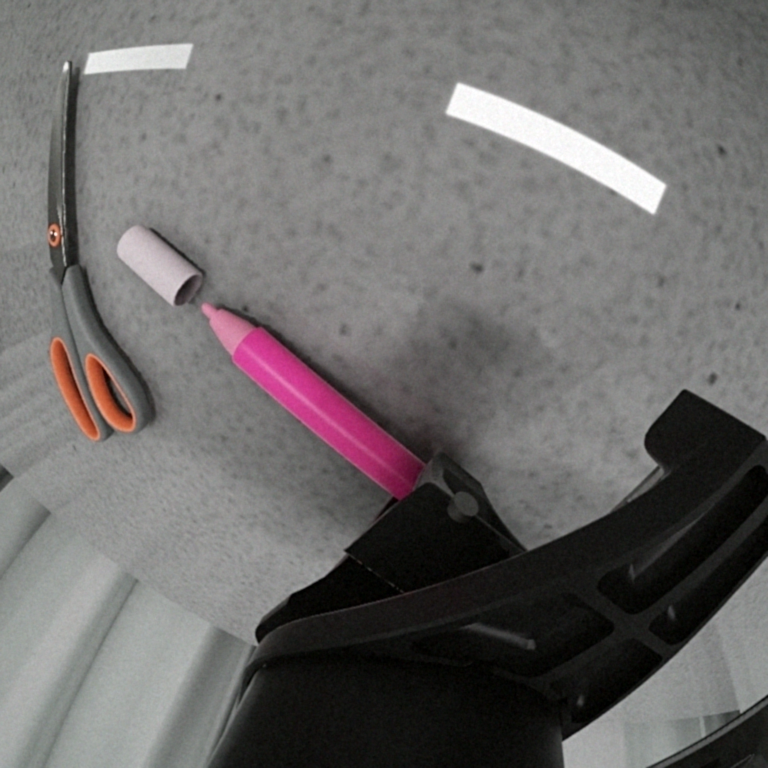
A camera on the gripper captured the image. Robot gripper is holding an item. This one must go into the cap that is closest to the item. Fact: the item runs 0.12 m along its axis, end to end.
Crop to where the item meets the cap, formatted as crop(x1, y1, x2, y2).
crop(160, 270, 270, 380)
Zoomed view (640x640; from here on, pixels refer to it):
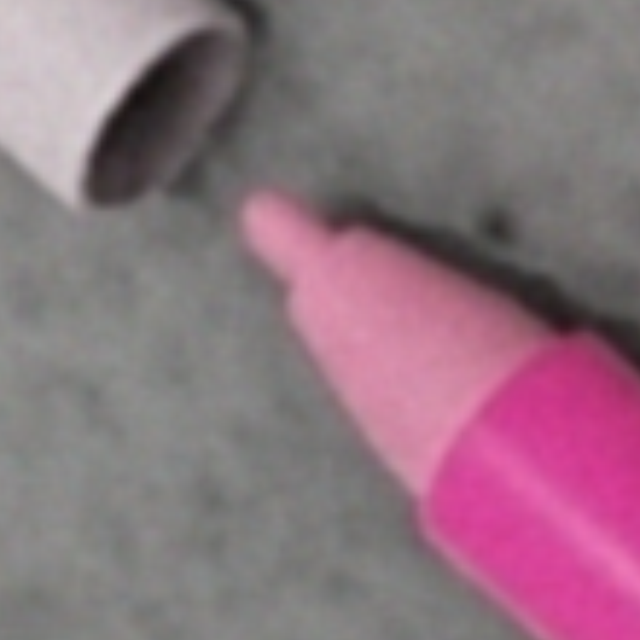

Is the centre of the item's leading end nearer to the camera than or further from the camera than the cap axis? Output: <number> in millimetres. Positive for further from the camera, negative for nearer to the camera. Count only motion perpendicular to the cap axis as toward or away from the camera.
-1.6

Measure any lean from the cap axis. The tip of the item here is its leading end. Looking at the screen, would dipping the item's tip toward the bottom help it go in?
Yes

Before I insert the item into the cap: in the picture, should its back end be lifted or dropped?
Lifted

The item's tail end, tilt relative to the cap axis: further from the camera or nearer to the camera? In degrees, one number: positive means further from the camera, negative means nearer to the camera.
-4

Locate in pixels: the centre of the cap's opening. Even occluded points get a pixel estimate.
(162, 118)

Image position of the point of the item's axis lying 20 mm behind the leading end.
(476, 404)

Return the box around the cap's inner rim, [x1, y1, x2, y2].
[83, 26, 239, 209]

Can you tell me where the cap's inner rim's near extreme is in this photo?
(127, 88)

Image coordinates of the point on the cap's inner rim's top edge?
(234, 31)

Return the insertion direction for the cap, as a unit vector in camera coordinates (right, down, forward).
[-0.77, -0.62, -0.13]

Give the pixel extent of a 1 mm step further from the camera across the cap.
6.1

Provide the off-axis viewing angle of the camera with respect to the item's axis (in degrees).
65

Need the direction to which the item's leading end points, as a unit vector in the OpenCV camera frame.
[-0.77, -0.64, -0.05]

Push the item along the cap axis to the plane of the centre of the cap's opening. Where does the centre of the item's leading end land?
(151, 116)

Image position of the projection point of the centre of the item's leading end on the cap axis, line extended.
(267, 207)

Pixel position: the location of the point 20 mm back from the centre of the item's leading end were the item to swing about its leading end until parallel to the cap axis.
(488, 400)
